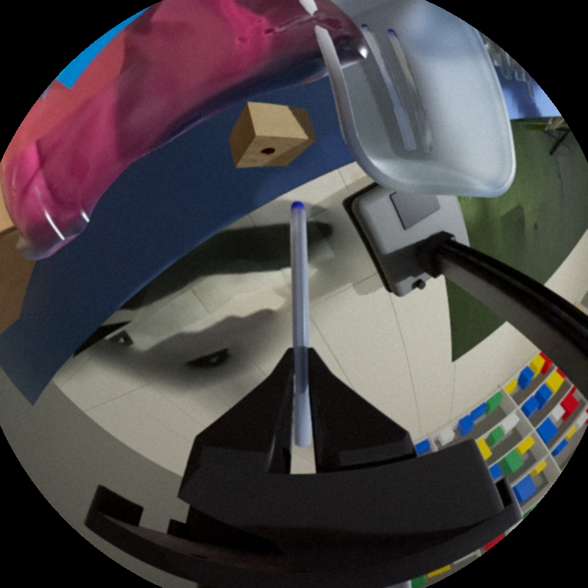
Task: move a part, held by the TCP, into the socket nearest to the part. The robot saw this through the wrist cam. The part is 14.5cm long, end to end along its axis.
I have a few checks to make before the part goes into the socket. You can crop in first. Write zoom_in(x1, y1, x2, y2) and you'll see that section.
zoom_in(230, 140, 370, 280)
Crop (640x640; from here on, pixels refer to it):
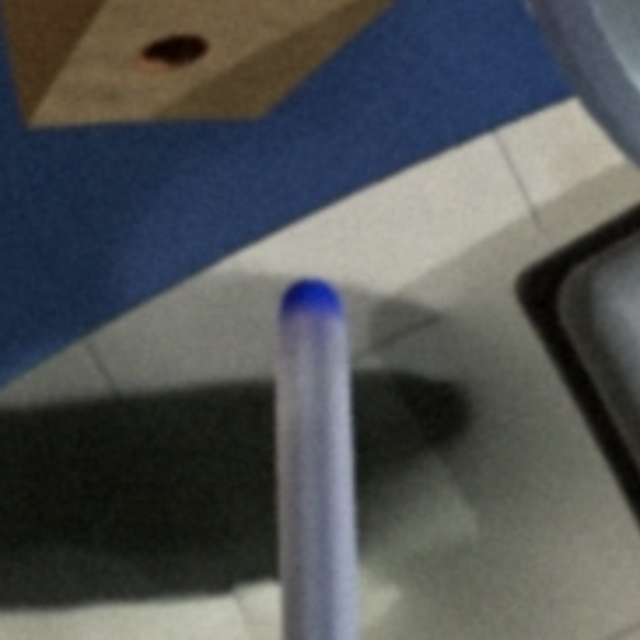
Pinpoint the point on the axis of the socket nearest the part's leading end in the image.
(234,295)
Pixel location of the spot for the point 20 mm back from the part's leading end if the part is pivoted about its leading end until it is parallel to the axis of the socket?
(347,435)
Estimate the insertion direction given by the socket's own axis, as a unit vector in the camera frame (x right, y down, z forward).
[-0.24, -0.96, -0.16]
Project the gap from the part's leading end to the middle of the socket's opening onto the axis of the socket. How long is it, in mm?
35.3 mm
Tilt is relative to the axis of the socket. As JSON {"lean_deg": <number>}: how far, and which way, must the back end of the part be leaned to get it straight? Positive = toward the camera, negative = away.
{"lean_deg": -14}
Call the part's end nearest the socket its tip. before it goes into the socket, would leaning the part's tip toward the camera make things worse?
no
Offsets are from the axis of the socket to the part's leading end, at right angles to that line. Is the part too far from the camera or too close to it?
Too far from the camera, by 6.4 mm.
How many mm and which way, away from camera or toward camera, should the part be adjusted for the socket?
6.4 mm toward the camera.
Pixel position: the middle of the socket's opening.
(171,53)
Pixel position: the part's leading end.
(309,288)
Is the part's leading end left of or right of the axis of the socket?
Right
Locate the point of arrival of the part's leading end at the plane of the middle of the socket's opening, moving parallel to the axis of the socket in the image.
(246,56)
